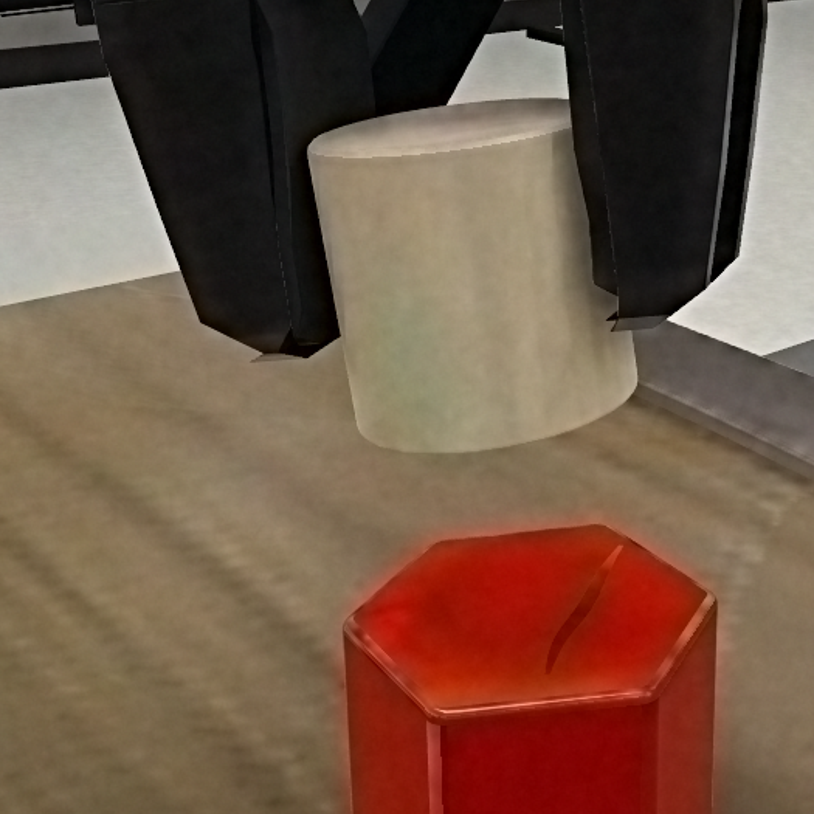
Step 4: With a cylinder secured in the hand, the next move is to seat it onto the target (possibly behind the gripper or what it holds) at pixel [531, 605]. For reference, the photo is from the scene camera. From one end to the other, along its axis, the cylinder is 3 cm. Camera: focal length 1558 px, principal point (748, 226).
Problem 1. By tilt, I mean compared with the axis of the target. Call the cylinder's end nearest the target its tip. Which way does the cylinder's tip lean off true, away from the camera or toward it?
Toward
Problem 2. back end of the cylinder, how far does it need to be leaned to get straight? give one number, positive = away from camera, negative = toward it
-4°
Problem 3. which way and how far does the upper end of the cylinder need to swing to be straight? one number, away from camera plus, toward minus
-4°
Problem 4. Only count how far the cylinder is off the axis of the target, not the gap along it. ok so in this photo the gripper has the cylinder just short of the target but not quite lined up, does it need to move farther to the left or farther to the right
farther to the right
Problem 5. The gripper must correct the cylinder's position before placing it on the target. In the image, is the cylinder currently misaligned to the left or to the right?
To the left
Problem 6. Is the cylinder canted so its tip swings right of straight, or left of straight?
Right
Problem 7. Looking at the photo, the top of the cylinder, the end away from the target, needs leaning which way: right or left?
right
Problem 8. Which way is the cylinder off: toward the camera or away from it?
Toward the camera, 1.2 mm.
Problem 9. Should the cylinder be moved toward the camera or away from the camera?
away from the camera
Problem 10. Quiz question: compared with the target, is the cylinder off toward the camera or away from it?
Toward it
